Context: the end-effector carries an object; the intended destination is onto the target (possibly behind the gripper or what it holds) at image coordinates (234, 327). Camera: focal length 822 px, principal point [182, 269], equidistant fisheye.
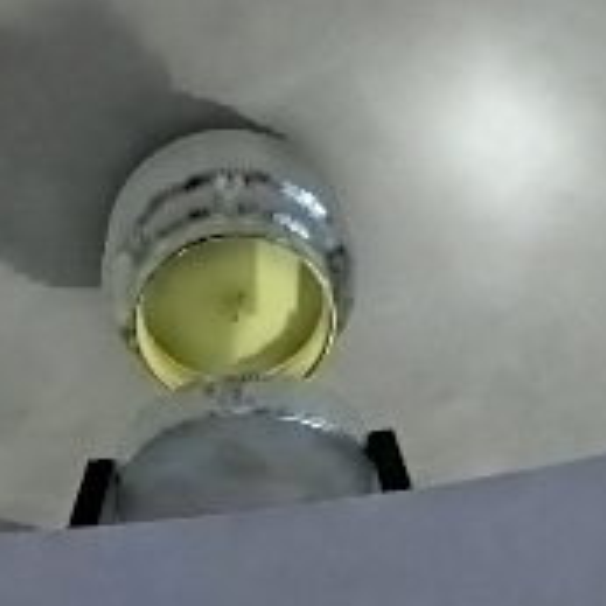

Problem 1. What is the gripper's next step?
Tilt the object's back end 11.4 deg nearer to the camera, pivoting on its leading end. Move the object 14.4 mm nearer to the camera. Then slide it straight on.

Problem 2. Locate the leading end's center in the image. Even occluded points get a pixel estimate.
[244, 461]

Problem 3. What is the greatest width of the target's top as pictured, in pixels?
201 px

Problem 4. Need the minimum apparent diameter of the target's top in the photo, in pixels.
174 px

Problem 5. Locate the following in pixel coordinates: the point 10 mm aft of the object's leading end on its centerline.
[246, 493]

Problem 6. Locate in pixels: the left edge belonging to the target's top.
[133, 335]

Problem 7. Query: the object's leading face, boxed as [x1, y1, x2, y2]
[116, 370, 371, 532]

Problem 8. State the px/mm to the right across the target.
3.5

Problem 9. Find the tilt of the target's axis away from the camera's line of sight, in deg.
30.4 deg

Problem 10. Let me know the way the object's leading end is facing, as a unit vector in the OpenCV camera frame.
[0.01, -0.61, 0.79]

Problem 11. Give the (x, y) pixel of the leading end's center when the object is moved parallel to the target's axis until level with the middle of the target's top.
[236, 369]

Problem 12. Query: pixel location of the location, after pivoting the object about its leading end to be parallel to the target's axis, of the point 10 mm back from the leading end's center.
[246, 487]
